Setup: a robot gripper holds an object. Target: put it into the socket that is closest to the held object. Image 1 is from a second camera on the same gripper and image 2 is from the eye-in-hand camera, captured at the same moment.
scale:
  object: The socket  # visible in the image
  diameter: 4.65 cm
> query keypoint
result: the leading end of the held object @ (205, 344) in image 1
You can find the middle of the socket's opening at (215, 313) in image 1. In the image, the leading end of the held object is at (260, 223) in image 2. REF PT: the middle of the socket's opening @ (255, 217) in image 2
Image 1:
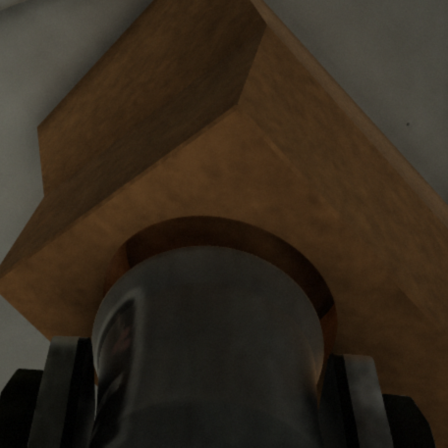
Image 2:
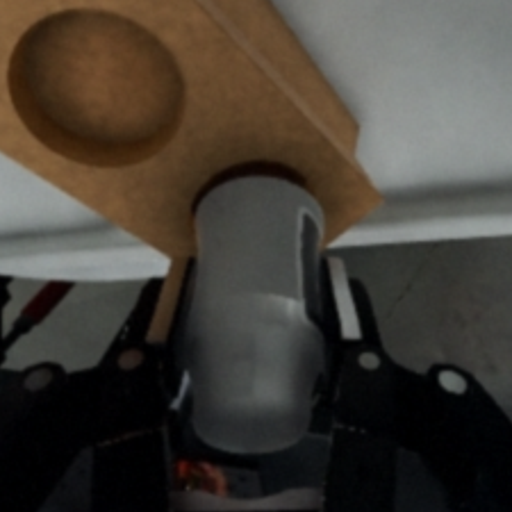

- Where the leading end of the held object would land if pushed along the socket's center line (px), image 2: (257, 212)
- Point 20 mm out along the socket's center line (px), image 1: (194, 383)
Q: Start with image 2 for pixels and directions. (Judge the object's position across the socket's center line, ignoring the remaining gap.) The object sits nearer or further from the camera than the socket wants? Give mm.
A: Nearer, 2.1 mm.
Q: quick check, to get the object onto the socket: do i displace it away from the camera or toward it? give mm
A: away from the camera, 2.1 mm
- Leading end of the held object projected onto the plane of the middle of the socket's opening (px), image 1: (212, 321)
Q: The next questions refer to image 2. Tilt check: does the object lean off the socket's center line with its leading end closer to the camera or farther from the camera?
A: Closer
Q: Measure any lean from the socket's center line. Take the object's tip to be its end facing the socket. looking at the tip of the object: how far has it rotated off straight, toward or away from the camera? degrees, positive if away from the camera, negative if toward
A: -7.3°
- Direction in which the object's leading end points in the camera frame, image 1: [0.14, -0.41, 0.90]
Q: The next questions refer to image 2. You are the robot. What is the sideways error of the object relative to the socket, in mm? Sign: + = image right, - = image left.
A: +1.0 mm
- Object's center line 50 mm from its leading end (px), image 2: (254, 357)
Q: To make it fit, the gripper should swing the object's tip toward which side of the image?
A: Left
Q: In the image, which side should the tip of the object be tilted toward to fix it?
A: Left
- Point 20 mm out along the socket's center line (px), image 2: (264, 252)
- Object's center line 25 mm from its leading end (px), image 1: (205, 426)
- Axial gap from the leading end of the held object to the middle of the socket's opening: 7.1 mm
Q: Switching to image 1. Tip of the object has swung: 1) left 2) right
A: 1
